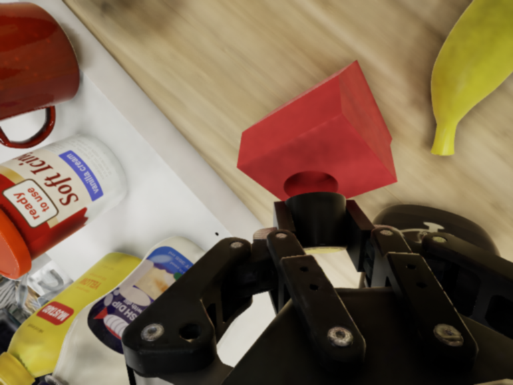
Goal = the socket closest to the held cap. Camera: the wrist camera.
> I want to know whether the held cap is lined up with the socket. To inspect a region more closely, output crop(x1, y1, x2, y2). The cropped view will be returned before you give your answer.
crop(200, 50, 450, 300)
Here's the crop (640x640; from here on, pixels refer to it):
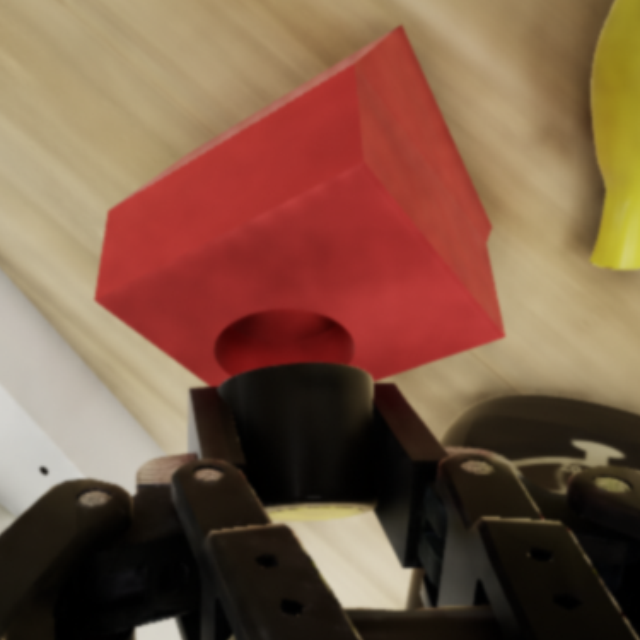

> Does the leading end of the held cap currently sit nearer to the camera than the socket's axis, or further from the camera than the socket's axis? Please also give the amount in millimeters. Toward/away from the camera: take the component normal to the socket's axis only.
24.3 mm nearer

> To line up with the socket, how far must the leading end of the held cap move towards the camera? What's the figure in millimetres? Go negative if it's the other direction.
-24.3
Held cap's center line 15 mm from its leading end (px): (299, 457)
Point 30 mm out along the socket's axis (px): (284, 458)

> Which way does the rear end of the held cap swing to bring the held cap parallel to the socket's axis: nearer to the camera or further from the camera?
Nearer

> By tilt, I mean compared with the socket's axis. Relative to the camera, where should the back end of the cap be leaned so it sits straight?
Toward the camera

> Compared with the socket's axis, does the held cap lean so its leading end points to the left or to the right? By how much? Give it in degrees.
4° left

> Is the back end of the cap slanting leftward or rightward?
It slants rightward.
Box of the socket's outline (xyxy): [214, 309, 354, 389]
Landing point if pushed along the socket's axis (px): (291, 289)
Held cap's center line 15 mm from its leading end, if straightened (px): (294, 449)
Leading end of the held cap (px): (293, 386)
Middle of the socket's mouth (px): (283, 352)
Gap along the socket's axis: 25.9 mm
